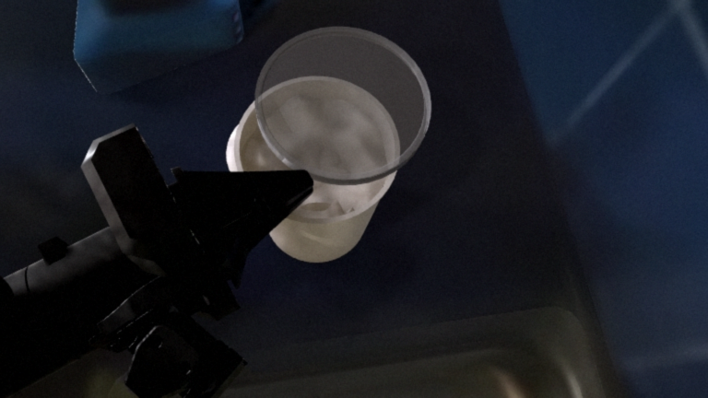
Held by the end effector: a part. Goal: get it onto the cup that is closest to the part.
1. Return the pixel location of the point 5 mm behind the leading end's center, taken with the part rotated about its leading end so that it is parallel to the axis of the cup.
[343, 101]

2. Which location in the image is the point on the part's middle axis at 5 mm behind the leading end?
[343, 101]

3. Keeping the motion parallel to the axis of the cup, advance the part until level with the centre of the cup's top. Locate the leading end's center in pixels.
[342, 118]

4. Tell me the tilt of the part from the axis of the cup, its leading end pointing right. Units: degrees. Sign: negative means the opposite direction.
-1

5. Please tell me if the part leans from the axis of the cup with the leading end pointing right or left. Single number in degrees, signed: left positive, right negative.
1

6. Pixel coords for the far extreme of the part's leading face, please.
[347, 34]

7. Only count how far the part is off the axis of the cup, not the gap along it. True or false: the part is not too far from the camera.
False

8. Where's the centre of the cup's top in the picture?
[318, 145]

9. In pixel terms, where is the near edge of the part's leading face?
[339, 185]

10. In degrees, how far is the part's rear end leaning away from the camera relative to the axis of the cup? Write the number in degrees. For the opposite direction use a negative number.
-1

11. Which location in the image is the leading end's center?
[343, 105]

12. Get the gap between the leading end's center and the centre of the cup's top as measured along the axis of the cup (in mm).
16 mm

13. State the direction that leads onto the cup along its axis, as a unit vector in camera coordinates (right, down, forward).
[-0.07, 0.37, 0.93]
